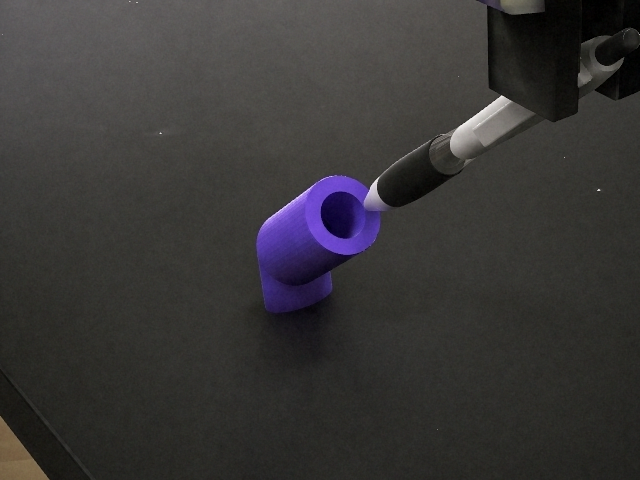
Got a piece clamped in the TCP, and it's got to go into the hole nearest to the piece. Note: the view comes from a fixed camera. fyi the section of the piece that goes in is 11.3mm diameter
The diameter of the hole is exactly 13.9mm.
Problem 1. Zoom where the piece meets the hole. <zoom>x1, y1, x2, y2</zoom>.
<zoom>270, 100, 460, 290</zoom>
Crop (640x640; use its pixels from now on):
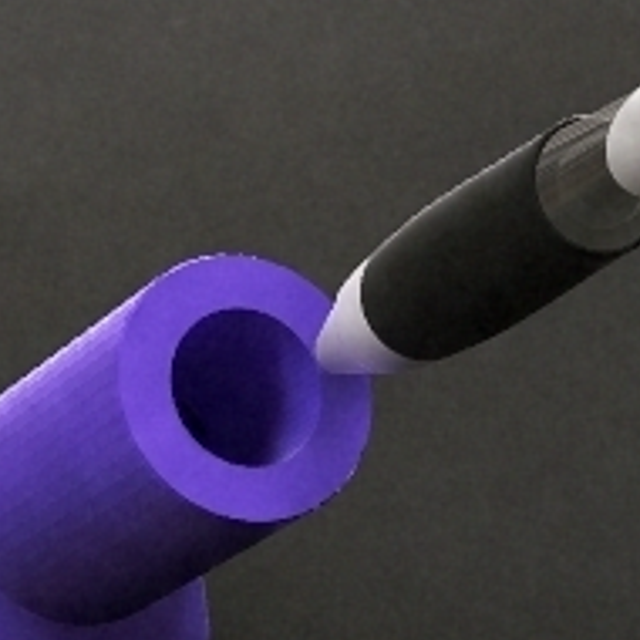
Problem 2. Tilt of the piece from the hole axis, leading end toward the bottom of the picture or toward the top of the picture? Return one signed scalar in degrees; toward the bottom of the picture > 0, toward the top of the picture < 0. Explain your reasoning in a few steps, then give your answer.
Leading end at (335, 351)
50 mm back along its center line: (579, 197)
If it were straight, that would be at (606, 176)
The difference has a component of 23.4 px toward the bottom of the picture
At about 12.59 px/mm, that's 23.4 / 12.59 = 1.9 mm
Its tail end leans asin(1.9 / 50) = 2° that way, so its leading end points toward the top of the picture
Answer: -2
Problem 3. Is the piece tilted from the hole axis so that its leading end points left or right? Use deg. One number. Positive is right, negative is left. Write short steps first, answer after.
Leading end at (335, 351)
50 mm back along its center line: (579, 197)
If it were straight, that would be at (606, 176)
The difference has a component of 27.3 px left
At about 11.95 px/mm, that's 27.3 / 11.95 = 2.3 mm
Its tail end leans asin(2.3 / 50) = 3° that way, so its leading end points right
Answer: 3
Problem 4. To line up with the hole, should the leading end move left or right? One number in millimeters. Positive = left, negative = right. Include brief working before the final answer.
Leading end at (335, 351), hole at (246, 387)
Gap along the axis ≈ 0.2 mm
Pushed straight in, it lands at (334, 352)
Its miss has a component of 89.0 px right
Scale that way ≈ 10.87 px/mm
Offset = 89.0 / 10.87 = 8.2 mm
Answer: 8.2
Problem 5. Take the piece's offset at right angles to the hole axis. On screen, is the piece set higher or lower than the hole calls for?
higher
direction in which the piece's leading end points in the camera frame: [-0.33, 0.21, 0.92]
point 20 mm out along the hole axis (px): (343, 323)
